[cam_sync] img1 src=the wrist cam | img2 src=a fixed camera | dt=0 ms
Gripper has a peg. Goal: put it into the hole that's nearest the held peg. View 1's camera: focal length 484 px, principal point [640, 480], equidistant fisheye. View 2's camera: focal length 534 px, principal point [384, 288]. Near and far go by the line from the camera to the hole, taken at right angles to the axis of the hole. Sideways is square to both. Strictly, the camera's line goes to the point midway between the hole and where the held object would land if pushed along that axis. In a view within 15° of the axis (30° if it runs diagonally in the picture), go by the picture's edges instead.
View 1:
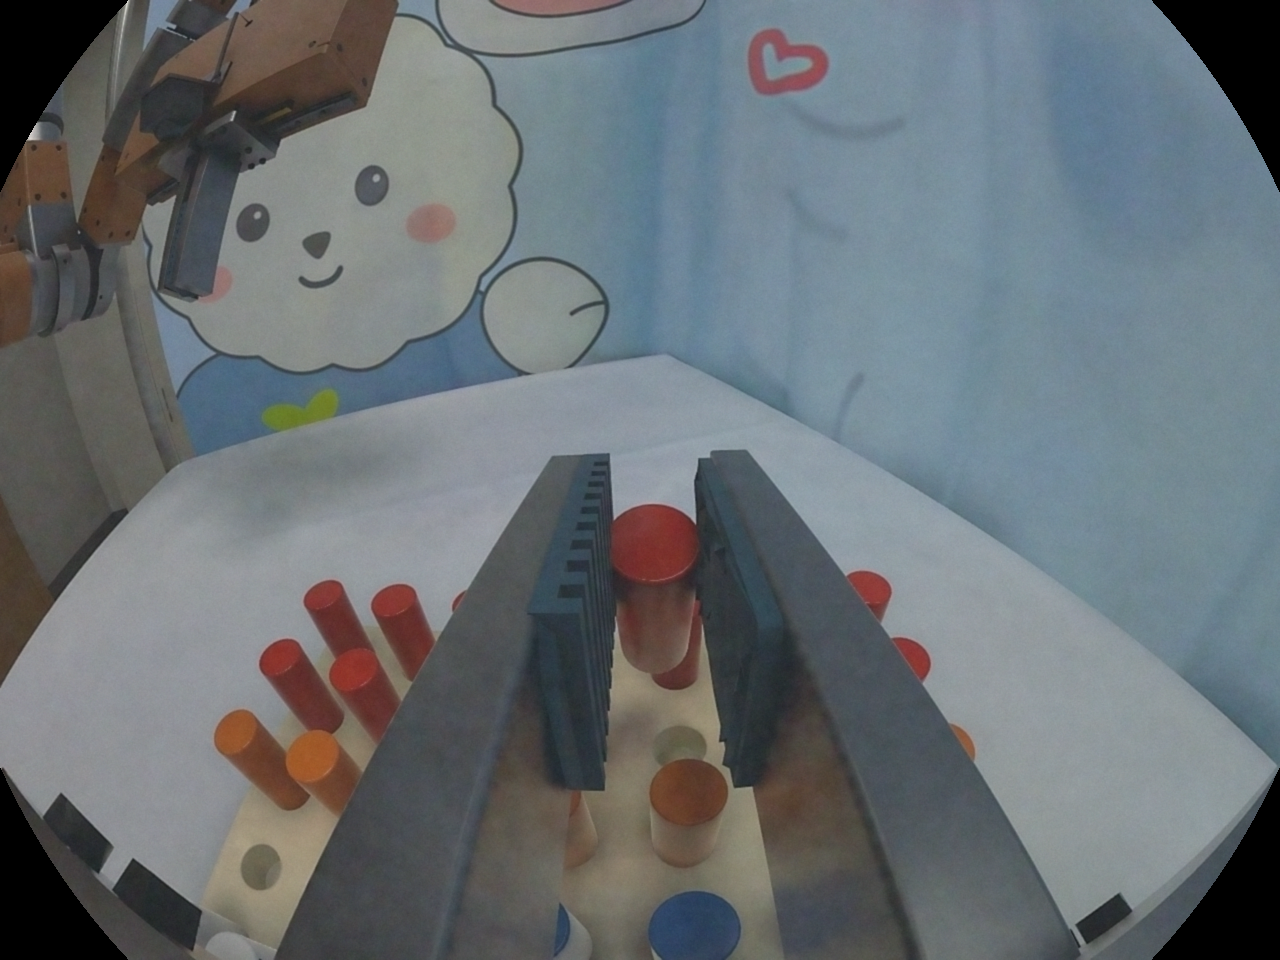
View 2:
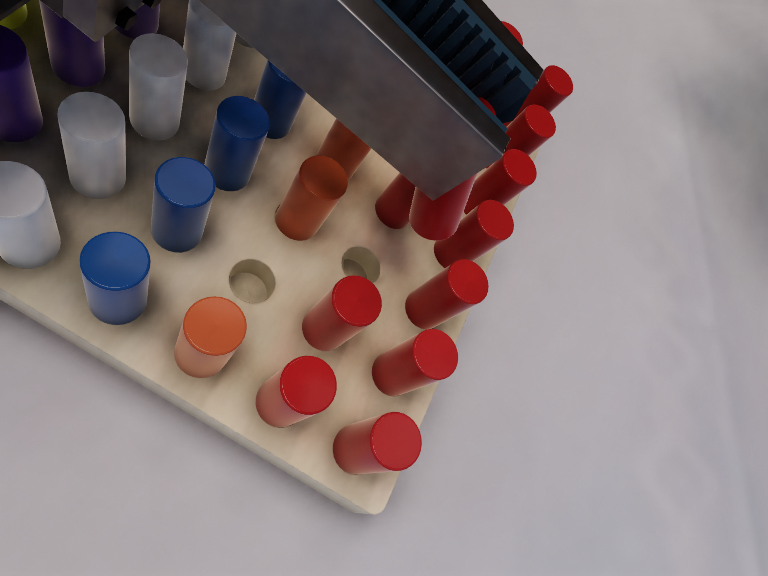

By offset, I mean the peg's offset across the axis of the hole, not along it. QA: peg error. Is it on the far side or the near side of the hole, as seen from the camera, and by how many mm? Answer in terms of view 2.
Far side, 7.0 mm
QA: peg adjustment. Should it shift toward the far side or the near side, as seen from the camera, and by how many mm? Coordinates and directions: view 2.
Near side, 7.0 mm
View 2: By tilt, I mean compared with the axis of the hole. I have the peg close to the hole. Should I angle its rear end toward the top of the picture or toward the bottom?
Bottom
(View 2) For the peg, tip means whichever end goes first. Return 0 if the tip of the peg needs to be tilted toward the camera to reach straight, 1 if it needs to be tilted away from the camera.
0
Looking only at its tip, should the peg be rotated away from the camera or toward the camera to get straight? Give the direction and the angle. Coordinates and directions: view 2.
Toward the camera, 6°
